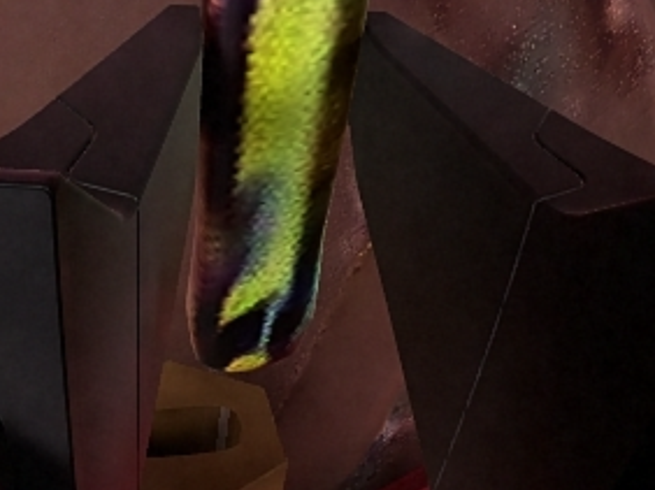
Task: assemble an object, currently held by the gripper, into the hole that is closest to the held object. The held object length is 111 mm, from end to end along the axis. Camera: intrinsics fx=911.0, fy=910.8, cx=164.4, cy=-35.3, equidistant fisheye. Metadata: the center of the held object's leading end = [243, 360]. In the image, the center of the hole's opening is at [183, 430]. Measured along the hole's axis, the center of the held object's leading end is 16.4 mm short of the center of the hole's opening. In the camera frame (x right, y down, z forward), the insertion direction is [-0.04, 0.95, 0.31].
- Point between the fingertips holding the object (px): [259, 49]
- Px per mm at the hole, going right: 5.7
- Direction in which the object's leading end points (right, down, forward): [-0.01, 0.84, 0.54]
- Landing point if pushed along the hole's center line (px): [234, 425]
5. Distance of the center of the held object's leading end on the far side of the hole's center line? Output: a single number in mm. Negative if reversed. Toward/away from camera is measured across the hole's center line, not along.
2.4
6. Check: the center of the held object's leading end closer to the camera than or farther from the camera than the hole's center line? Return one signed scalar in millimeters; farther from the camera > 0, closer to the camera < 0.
2.4
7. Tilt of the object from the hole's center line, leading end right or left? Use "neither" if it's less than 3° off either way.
neither
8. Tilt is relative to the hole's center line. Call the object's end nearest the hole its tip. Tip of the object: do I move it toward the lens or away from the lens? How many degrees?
Toward the lens, 15°
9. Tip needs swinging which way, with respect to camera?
Toward the camera.
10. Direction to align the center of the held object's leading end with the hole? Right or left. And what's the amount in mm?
8.9 mm left
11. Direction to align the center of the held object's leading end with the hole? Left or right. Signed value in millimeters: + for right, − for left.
-8.9
